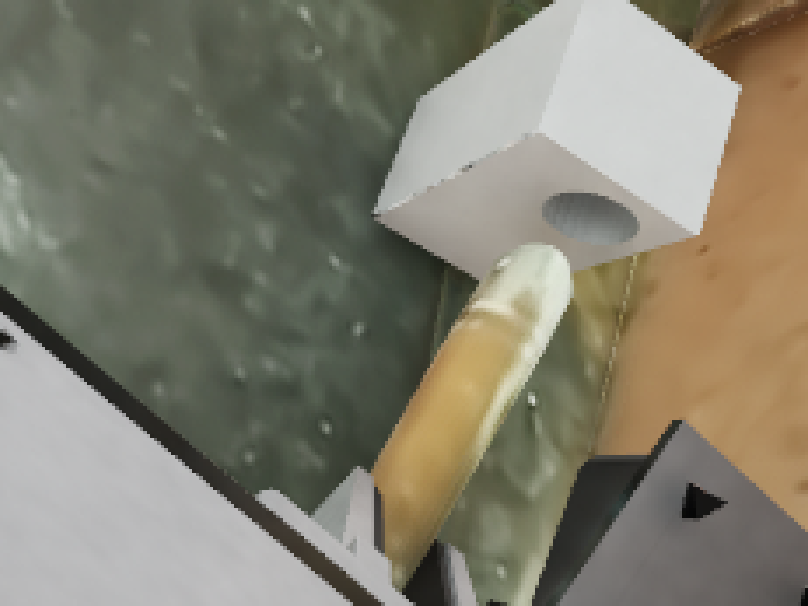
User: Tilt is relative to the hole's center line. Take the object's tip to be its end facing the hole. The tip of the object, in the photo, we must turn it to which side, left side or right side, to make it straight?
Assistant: left

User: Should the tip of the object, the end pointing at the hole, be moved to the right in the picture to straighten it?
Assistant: No

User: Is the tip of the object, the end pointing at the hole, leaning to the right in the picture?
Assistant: Yes

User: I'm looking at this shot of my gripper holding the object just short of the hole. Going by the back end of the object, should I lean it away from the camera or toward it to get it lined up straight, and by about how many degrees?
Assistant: Away from the camera, 2°

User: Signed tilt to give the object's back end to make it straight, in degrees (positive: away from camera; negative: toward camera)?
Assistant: +2°

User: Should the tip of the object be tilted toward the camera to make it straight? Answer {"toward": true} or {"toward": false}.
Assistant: {"toward": true}

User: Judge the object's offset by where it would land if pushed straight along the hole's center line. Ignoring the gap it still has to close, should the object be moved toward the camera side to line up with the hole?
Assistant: No

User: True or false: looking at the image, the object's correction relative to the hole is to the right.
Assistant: True
